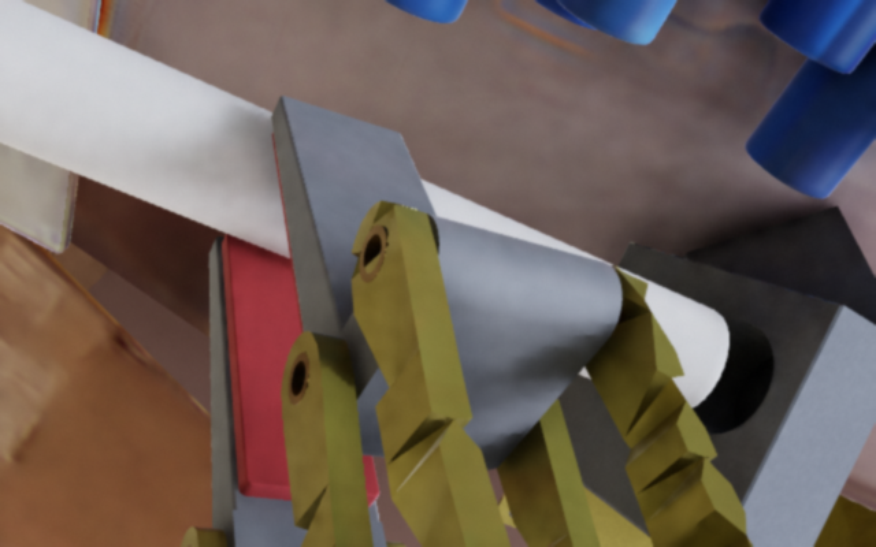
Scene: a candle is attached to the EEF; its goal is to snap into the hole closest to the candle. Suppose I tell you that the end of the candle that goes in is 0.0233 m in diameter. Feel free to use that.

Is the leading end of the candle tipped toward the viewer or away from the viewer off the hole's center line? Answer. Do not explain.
Toward
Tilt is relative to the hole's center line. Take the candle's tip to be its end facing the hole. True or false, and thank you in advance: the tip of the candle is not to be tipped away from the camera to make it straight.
False
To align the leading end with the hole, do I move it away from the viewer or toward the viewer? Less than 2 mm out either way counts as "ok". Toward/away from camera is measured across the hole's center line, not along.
ok
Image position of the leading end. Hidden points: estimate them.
[694, 361]
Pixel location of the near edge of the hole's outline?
[764, 398]
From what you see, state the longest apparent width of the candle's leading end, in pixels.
109 px
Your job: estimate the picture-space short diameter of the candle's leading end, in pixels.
62 px
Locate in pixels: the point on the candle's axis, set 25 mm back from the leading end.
[595, 319]
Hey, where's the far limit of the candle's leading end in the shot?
[667, 347]
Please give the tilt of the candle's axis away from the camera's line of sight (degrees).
57 degrees
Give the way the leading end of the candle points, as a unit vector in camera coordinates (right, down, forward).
[0.89, 0.37, 0.28]
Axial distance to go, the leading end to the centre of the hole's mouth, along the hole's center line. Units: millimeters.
8.5 mm
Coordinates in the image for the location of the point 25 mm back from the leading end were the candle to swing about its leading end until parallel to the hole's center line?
[610, 318]
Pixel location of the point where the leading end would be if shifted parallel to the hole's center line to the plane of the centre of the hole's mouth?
[720, 374]
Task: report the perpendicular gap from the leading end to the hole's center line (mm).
0.6 mm
